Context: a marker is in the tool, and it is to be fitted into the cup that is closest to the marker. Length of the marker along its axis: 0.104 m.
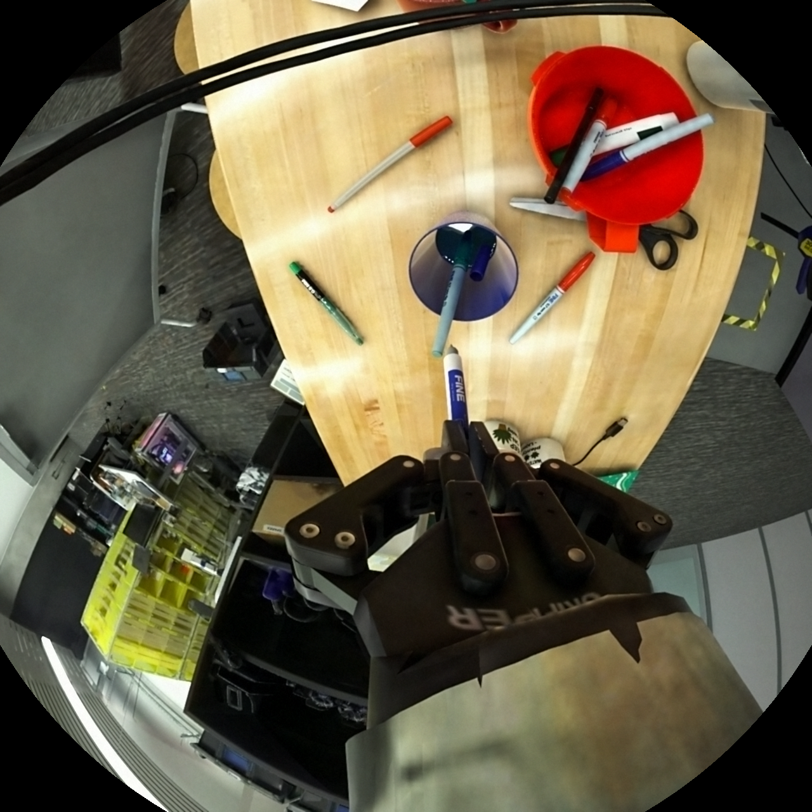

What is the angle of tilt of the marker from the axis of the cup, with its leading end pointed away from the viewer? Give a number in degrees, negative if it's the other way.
-7

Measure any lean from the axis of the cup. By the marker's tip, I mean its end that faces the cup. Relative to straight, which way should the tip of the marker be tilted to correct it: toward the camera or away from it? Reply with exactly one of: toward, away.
away

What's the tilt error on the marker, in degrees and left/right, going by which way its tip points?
9° left

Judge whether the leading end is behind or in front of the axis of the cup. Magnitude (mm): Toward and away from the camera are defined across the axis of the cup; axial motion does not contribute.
32.8 mm behind

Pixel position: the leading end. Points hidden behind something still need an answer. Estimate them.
(451, 344)

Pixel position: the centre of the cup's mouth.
(463, 274)

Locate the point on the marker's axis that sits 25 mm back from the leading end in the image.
(453, 371)

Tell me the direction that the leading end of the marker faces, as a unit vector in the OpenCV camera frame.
[0.02, -0.80, 0.60]

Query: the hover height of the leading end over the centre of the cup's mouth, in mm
44.7

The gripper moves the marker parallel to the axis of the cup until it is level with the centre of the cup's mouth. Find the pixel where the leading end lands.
(454, 312)
